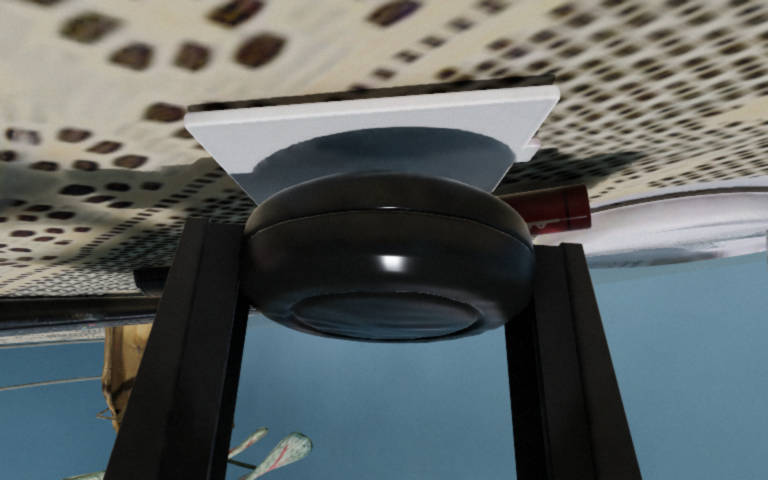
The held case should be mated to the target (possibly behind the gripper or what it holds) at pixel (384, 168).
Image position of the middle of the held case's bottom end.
(387, 219)
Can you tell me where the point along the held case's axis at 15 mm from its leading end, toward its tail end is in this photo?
(385, 282)
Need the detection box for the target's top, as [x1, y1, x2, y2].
[179, 93, 587, 213]
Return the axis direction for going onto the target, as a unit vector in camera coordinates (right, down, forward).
[-0.08, -0.98, 0.17]
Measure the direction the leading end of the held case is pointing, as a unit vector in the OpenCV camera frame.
[0.03, -0.93, 0.37]
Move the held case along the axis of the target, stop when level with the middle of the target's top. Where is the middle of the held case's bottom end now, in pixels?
(383, 167)
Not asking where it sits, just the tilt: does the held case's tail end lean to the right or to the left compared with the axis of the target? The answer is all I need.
Left
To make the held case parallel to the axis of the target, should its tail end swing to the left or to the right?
Right
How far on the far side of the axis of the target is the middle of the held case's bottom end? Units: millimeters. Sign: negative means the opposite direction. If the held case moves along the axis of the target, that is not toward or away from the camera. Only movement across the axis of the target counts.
-0.8
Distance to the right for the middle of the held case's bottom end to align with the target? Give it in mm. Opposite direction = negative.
0.3
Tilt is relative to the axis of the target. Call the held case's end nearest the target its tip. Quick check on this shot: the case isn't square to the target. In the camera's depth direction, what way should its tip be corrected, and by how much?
Toward the camera, 12°
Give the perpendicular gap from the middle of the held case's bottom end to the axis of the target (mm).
0.8
